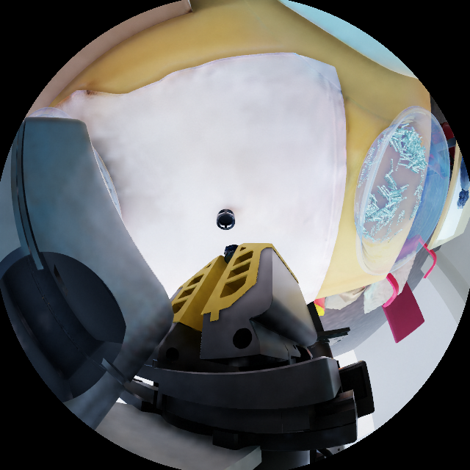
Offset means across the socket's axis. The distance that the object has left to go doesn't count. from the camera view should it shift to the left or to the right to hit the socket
to the left
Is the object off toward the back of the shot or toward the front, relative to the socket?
Toward the back
